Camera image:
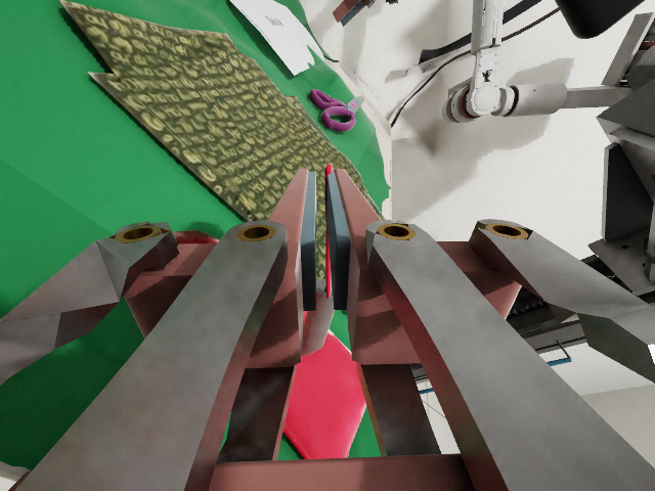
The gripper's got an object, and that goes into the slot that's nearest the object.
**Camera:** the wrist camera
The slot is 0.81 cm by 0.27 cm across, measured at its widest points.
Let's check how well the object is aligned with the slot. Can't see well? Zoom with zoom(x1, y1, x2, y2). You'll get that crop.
zoom(270, 220, 380, 330)
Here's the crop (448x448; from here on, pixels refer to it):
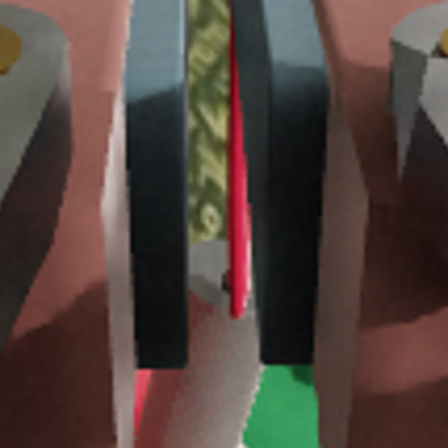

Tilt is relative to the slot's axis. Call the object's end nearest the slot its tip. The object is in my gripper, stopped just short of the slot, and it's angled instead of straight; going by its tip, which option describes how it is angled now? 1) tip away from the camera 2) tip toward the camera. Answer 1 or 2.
2

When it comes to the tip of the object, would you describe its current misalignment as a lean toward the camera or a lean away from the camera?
Toward

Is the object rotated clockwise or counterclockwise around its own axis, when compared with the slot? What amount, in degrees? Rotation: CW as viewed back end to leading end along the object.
Unclear from this view: somewhere between 15.0° clockwise and 14.0° counterclockwise. A closer look or another angle would help.

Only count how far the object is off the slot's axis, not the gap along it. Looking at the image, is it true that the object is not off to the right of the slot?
No

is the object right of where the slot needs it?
yes

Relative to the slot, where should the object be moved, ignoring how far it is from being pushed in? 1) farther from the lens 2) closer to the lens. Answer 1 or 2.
1

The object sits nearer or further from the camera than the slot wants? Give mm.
Nearer, 8 mm.
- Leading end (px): (239, 306)
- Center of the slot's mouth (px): (234, 274)
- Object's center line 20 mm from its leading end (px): (240, 159)
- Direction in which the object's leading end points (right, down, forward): [0.00, 0.91, 0.41]
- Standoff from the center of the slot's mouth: 2 mm
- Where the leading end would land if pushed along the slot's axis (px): (236, 316)
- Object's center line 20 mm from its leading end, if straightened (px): (279, 172)
